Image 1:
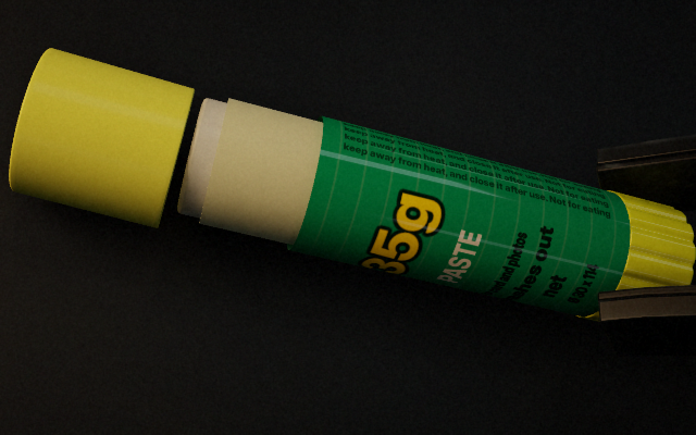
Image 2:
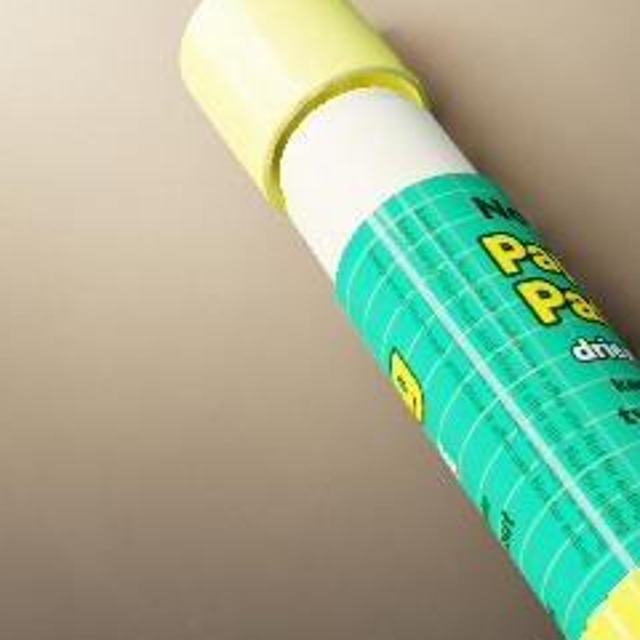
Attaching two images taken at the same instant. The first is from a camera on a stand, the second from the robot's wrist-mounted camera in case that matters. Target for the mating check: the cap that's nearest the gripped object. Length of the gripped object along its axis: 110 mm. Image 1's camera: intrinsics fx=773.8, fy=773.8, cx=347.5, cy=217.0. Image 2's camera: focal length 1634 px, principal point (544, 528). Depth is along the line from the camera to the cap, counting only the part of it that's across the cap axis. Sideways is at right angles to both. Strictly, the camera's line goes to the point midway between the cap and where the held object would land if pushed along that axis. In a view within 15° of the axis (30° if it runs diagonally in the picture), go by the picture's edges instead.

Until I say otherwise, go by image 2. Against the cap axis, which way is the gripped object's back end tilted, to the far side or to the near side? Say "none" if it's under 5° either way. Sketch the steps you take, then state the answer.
If it were straight, the gripped object would be seen about 50° from end-on
It's seen about 47° from end-on
Its back end leans 50 - 47 = 3° to the near side, so its leading end points to the far side
Answer: none
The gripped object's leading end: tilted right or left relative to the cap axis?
right
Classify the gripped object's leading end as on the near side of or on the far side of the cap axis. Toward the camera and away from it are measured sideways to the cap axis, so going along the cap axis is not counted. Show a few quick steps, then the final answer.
Image 2: leading end at (350, 152), cap at (348, 147)
Image 1: leading end at (190, 155), cap at (176, 158)
Let g be the gap along the axis, d the offset away from image 2's camera, and s the offset to the right in image 2
s ≈ -0.3 mm
In image 2 it looks 0.7 mm out along the axis: 0.76 g + 0.64 d = 0.7
In image 1 it looks -1.5 mm across the axis (down is positive): 0.86 d - 0.5 s = -1.5
Solving: g = 2.5 mm, d = -1.9 mm
Answer: near side
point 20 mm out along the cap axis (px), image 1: (268, 183)
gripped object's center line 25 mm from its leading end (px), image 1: (305, 183)
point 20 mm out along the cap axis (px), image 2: (413, 228)
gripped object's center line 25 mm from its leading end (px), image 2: (425, 255)
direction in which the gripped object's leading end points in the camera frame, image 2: [-0.51, -0.72, 0.47]
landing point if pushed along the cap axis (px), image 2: (342, 142)
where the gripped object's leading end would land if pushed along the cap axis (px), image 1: (178, 151)
